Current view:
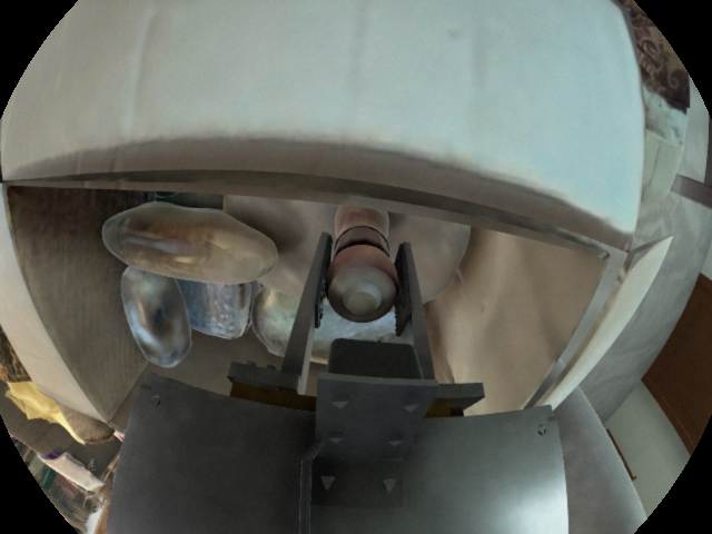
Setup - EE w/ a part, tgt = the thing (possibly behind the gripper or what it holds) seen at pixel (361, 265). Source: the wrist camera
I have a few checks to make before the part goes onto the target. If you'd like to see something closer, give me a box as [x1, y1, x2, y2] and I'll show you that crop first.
[300, 210, 440, 350]
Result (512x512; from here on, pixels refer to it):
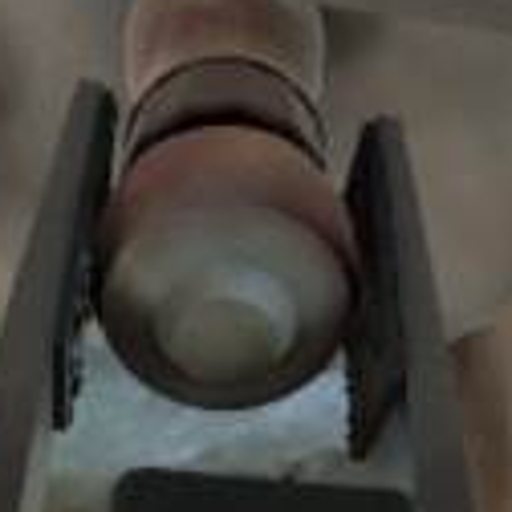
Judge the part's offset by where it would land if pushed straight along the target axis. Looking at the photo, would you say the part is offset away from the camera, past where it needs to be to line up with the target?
Yes
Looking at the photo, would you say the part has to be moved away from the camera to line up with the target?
No
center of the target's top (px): [223, 200]
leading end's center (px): [224, 235]
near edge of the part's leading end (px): [225, 124]
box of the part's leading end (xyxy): [105, 124, 343, 333]
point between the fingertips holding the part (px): [232, 152]
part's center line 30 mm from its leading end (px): [226, 342]
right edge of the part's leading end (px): [344, 235]
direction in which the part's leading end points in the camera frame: [0.01, -0.46, 0.89]
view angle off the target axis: 26°
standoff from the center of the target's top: 2 mm
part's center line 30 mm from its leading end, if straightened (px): [224, 338]
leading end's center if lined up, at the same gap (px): [223, 206]
